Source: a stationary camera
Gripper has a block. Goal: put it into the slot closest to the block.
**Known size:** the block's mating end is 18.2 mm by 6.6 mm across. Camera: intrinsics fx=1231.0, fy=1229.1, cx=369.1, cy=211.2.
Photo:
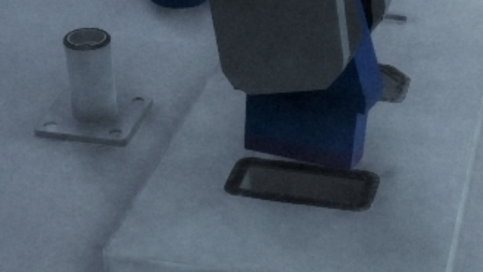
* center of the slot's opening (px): x=302, y=183
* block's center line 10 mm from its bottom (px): x=308, y=94
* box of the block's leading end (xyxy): [243, 135, 363, 171]
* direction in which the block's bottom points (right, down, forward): [-0.10, 0.90, 0.42]
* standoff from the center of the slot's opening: 4.8 mm
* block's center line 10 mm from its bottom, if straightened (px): x=303, y=98
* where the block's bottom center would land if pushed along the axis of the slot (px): x=303, y=178
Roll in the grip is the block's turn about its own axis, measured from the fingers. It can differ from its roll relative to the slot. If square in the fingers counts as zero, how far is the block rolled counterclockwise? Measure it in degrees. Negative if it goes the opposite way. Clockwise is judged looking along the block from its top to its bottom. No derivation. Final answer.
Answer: -5
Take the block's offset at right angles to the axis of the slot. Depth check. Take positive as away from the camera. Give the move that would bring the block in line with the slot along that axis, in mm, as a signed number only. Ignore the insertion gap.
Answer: -1.5
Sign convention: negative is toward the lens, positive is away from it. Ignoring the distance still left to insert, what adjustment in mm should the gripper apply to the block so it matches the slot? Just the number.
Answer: -1.5
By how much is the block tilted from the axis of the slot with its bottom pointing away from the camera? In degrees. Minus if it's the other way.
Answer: -9
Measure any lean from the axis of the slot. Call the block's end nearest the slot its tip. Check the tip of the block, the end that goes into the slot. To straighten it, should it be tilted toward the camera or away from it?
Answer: Away from it
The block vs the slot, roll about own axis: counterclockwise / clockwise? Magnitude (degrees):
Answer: 8° clockwise
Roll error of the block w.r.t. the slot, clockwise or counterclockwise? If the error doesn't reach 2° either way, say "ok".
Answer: clockwise
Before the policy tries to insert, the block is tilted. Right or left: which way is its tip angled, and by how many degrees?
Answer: Left, 4 degrees
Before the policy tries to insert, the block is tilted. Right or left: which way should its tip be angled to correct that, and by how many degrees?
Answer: Right, 4 degrees
